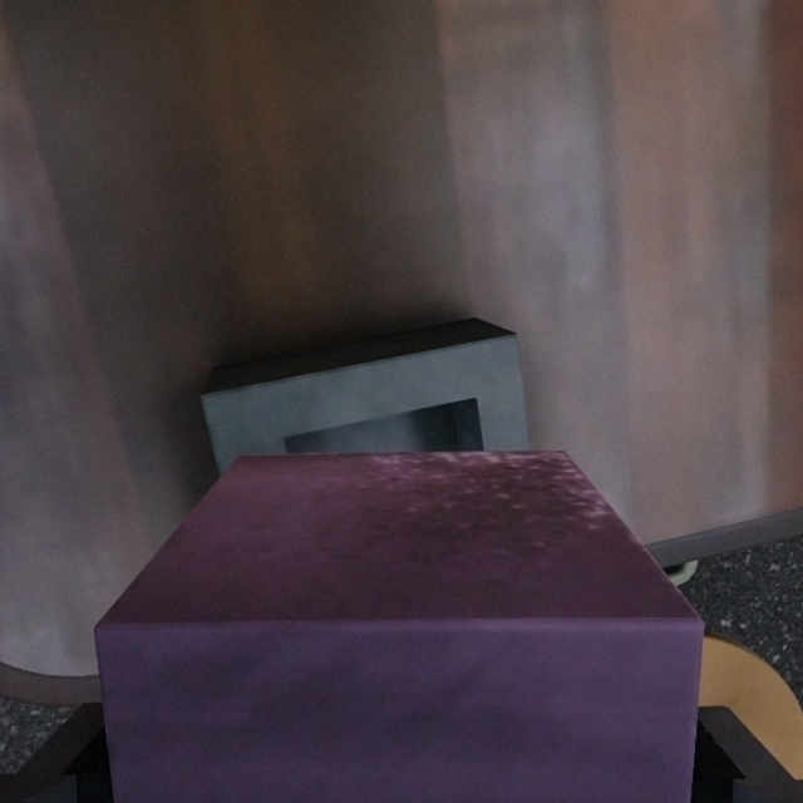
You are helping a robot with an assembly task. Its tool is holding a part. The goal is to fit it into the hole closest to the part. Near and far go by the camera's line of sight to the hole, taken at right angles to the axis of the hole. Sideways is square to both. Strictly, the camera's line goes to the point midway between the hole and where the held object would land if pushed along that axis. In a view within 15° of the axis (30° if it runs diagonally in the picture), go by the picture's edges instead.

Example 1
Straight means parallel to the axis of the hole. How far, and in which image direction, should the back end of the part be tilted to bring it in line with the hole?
10° to the right
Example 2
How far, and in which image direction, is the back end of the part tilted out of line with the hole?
10° to the left
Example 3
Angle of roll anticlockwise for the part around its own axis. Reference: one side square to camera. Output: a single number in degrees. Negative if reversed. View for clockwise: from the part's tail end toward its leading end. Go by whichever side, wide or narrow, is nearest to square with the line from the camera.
2
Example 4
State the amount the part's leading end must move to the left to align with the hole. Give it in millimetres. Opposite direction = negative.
-5
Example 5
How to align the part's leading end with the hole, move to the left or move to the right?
right
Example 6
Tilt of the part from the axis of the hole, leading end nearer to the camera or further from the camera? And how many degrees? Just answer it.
further, 5°
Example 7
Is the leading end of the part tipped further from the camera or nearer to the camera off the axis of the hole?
further
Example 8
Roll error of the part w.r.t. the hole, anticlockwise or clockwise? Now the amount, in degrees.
clockwise, 8°
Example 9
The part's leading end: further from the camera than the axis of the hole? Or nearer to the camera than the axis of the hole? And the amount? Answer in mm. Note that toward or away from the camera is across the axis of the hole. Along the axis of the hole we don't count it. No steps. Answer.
nearer, 15 mm
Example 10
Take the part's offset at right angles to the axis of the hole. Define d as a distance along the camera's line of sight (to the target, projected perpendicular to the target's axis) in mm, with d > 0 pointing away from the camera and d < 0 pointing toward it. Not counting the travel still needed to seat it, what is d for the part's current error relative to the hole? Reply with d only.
-15
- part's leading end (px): [404, 603]
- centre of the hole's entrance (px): [395, 511]
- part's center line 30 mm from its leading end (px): [401, 733]
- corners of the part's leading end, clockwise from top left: [237, 452], [567, 448], [556, 740], [257, 742]
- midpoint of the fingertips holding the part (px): [403, 753]
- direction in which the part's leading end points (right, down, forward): [0.01, -0.21, 0.98]
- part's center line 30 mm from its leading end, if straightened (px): [451, 734]
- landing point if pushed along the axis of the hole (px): [355, 468]
